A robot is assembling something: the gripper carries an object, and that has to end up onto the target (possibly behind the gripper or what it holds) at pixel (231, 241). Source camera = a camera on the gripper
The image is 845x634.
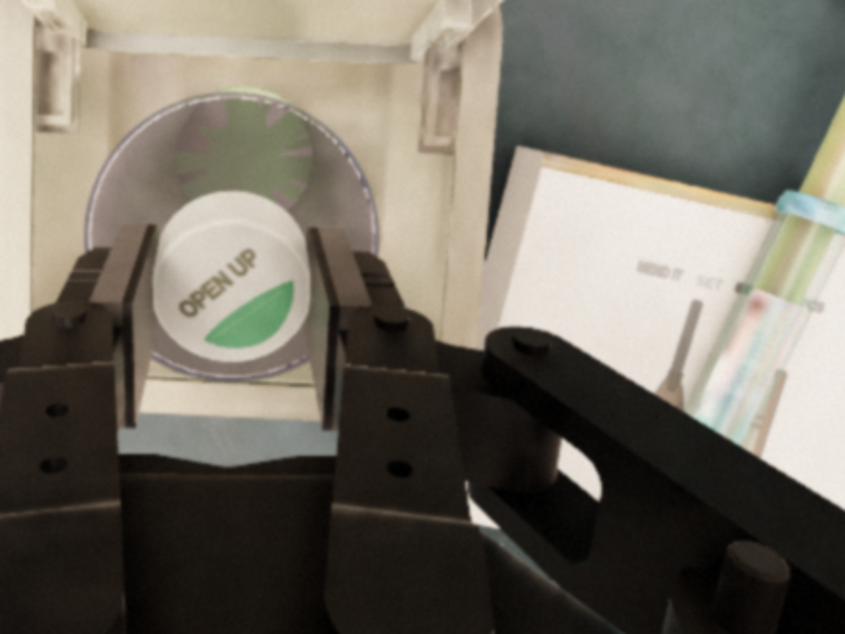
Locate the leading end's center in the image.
(232, 261)
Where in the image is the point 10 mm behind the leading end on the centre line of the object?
(231, 284)
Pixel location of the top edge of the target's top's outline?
(231, 91)
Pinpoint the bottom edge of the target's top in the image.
(231, 384)
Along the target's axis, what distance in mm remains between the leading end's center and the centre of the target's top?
Hard to tell from nearly end-on: about 10 to 29 mm. A side view would settle it.
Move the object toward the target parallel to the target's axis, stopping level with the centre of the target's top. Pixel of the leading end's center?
(234, 243)
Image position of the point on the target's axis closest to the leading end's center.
(228, 259)
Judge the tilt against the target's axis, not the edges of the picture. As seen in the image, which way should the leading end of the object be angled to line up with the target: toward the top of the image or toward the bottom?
bottom
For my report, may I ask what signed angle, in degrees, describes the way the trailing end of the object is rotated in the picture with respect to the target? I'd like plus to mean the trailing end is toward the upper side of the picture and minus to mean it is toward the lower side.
-13.2°
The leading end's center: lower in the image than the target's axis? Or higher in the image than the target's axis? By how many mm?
0 mm
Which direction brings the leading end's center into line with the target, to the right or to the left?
left
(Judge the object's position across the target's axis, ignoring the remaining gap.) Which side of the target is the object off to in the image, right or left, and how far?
Right, 1 mm
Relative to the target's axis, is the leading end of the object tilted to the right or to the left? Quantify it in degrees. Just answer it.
0.9° left
